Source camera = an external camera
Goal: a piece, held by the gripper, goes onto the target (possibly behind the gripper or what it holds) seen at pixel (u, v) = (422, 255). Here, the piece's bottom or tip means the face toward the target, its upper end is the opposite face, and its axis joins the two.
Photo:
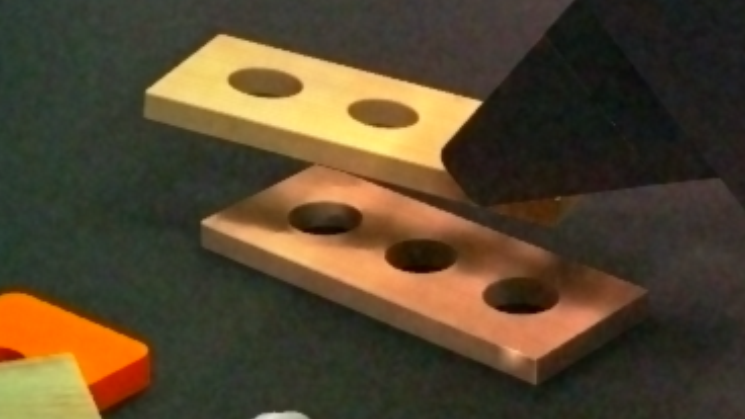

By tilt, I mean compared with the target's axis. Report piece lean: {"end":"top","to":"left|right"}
{"end":"top","to":"right"}
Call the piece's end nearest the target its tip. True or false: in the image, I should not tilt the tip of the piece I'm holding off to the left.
True
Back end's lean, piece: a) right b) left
a
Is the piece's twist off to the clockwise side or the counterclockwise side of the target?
counterclockwise
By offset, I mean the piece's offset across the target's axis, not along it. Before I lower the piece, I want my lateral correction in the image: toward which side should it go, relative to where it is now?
The right.
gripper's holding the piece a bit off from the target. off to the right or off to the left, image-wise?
to the left
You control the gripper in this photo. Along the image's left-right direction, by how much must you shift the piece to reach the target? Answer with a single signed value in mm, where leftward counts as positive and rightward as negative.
-7.0 mm
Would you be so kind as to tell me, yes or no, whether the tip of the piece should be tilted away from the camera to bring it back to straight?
Yes
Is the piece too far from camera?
Yes
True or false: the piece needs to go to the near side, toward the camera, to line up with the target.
True
